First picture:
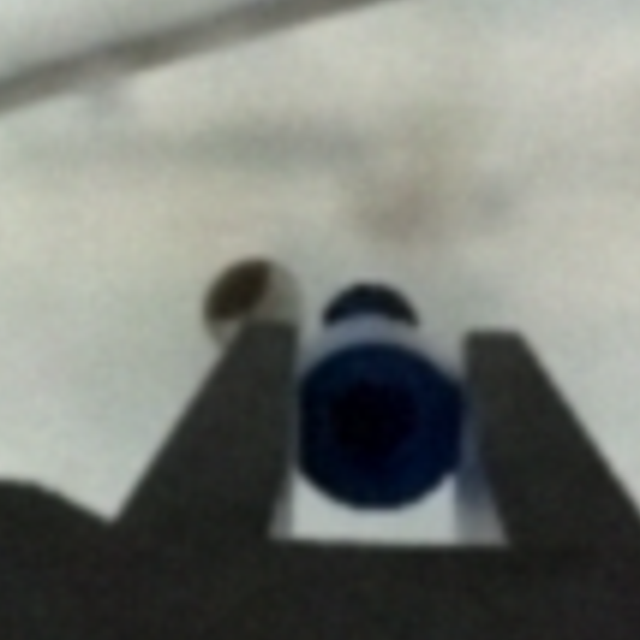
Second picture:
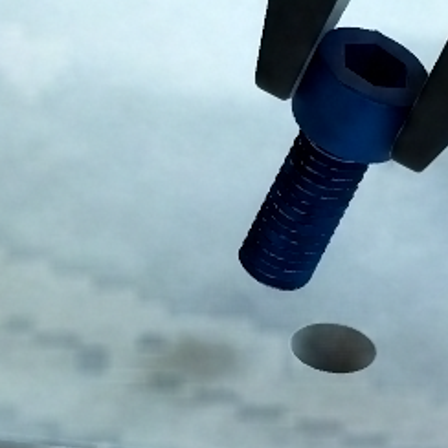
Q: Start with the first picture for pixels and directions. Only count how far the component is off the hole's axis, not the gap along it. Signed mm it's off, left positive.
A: -8 mm
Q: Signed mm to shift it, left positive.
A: 8 mm
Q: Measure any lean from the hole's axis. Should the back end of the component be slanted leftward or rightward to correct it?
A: It should be slanted rightward.
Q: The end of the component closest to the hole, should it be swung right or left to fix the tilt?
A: It should be swung left.
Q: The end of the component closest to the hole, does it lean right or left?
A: It leans right.
